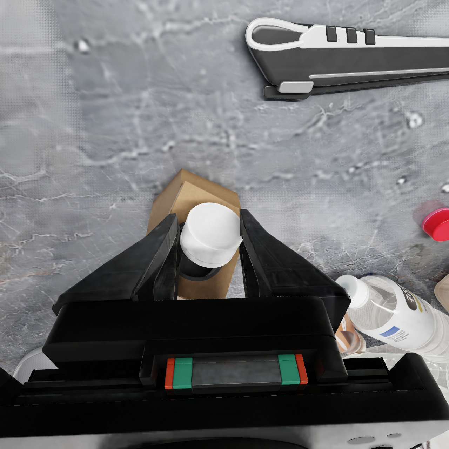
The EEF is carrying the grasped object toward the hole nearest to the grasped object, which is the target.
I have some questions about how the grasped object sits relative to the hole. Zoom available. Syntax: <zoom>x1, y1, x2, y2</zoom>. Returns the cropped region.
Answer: <zoom>130, 170, 260, 300</zoom>
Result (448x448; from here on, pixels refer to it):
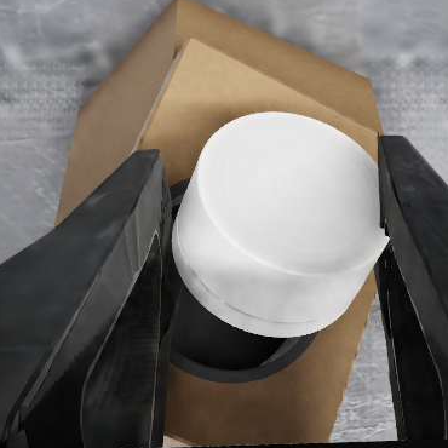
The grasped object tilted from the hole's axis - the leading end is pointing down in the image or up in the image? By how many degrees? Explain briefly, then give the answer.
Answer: Leading end at (267, 252)
10 mm back along its center line: (285, 215)
If it were straight, that would be at (289, 237)
The difference has a component of 22.2 px up in the image
At about 6.37 px/mm, that's 22.2 / 6.37 = 3.5 mm
Its back end leans asin(3.5 / 10) = 20° that way, so its leading end points down in the image
So: 20 degrees down
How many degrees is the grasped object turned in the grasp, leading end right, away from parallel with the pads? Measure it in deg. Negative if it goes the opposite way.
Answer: -19
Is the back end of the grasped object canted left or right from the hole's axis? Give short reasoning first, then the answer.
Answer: Leading end at (267, 252)
10 mm back along its center line: (285, 215)
If it were straight, that would be at (289, 237)
The difference has a component of 2.4 px left
At about 6.24 px/mm, that's 2.4 / 6.24 = 0.4 mm
Its back end leans asin(0.4 / 10) = 2° that way, so its leading end points right
So: left
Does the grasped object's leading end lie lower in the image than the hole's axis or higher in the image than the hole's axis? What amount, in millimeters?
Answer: 0.4 mm lower
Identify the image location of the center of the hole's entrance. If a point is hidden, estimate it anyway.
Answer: (231, 274)
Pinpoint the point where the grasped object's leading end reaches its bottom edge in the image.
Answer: (276, 338)
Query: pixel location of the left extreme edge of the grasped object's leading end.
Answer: (171, 245)
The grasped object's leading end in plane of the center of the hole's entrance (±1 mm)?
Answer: no
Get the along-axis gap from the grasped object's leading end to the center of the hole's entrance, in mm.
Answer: 19.4
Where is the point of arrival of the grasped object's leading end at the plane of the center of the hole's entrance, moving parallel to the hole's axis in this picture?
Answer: (232, 276)
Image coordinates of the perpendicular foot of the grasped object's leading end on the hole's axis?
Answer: (266, 249)
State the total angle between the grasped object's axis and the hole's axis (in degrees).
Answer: 21
